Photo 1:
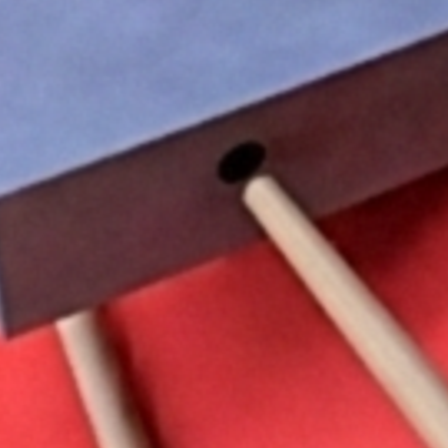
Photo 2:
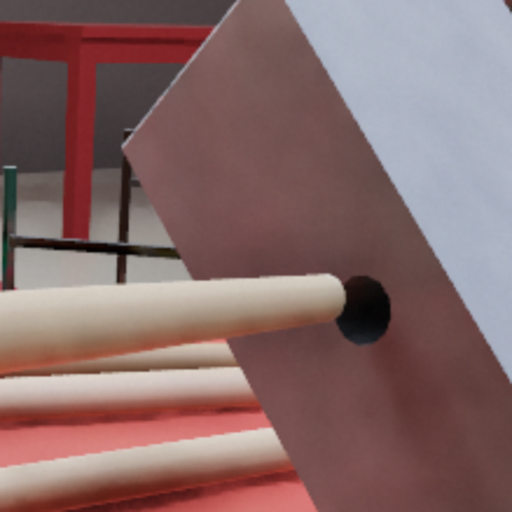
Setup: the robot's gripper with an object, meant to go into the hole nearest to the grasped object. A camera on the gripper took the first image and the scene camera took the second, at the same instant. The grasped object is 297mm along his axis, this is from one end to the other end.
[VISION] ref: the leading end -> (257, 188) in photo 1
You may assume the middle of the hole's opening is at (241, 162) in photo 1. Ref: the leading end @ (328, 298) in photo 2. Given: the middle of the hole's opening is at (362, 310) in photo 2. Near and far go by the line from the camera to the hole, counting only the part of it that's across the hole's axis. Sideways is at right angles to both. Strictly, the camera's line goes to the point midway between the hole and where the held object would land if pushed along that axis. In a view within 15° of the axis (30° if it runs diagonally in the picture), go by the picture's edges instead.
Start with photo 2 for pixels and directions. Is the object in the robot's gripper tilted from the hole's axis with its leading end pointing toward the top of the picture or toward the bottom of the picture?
down

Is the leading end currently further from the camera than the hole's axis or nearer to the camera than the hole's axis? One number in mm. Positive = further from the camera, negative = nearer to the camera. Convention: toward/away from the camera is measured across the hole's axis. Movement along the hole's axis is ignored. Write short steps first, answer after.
Photo 2: leading end at (328, 298), hole at (362, 310)
Photo 1: leading end at (257, 188), hole at (241, 162)
Let g be the gap along the axis, d the offset away from photo 2's camera, and s the offset downward in photo 2
s ≈ -1.6 mm
In photo 2 it looks 2.7 mm out along the axis: 0.62 g + 0.79 d + 0.01 s = 2.7
In photo 1 it looks -0.2 mm across the axis (right is positive): -0.76 d + 0.64 s = -0.2
Solving: g = 5.8 mm, d = -1.1 mm
Final answer: -1.1

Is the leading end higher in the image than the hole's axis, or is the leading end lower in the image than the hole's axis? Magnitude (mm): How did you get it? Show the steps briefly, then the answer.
Leading end at (328, 298), hole at (362, 310)
Gap along the axis ≈ 5.8 mm
Pushed straight in, it lands at (369, 291)
Its miss has a component of 17.9 px toward the top of the picture
Scale that way ≈ 10.93 px/mm
Offset = 17.9 / 10.93 = 1.6 mm
Final answer: 1.6 mm higher

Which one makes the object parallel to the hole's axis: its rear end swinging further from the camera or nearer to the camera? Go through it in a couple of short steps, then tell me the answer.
If it were straight, the object would be seen about 39° from end-on
It's seen about 34° from end-on
Its rear end leans 39 - 34 = 5° nearer to the camera, so its leading end points further from the camera
Final answer: further

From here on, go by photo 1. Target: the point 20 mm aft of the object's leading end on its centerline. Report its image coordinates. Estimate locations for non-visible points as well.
(346, 298)

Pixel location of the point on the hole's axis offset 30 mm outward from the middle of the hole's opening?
(369, 344)

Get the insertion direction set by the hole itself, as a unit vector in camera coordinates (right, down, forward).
[-0.43, -0.60, 0.67]

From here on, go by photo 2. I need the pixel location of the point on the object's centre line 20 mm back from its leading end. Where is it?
(184, 313)

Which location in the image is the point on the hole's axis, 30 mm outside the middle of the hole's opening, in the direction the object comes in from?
(124, 353)

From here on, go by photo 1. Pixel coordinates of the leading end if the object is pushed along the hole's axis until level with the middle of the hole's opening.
(234, 155)

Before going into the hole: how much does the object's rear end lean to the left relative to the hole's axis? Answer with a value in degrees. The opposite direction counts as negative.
-3

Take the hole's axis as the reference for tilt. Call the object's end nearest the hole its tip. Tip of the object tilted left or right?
Left
